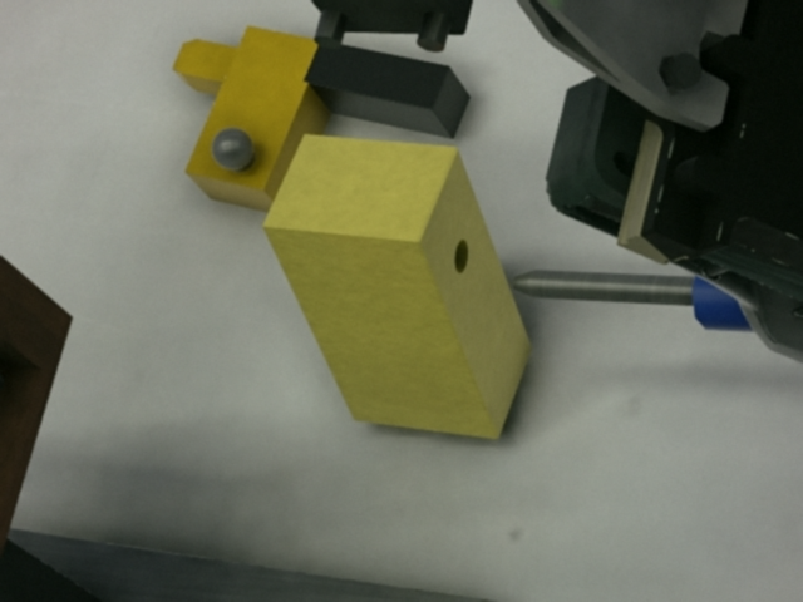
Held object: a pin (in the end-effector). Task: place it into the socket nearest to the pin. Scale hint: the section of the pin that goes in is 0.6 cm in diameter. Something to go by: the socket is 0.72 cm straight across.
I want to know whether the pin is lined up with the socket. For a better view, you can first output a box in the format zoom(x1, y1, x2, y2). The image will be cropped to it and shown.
zoom(420, 170, 670, 420)
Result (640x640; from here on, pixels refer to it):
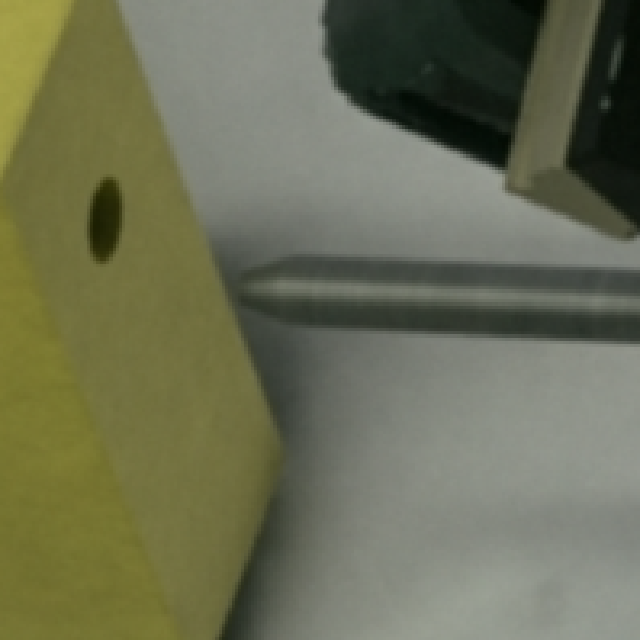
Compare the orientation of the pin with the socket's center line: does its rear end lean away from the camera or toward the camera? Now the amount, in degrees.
6 degrees toward
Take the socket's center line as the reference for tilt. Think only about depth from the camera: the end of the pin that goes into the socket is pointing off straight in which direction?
Away from the camera
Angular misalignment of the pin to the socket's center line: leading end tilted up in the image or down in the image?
down
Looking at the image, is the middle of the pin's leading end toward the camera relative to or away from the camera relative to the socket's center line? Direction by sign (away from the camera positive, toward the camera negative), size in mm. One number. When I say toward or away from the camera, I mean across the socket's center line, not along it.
-2.5
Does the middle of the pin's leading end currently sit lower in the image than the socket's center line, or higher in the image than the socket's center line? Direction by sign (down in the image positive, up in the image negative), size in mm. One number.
4.4
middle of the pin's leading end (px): (242, 288)
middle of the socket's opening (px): (105, 220)
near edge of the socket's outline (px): (88, 218)
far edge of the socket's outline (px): (122, 222)
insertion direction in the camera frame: [-0.91, -0.10, 0.40]
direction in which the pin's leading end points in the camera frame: [-0.86, -0.05, 0.50]
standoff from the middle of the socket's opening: 13.6 mm
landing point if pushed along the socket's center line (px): (88, 272)
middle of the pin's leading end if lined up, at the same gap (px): (258, 235)
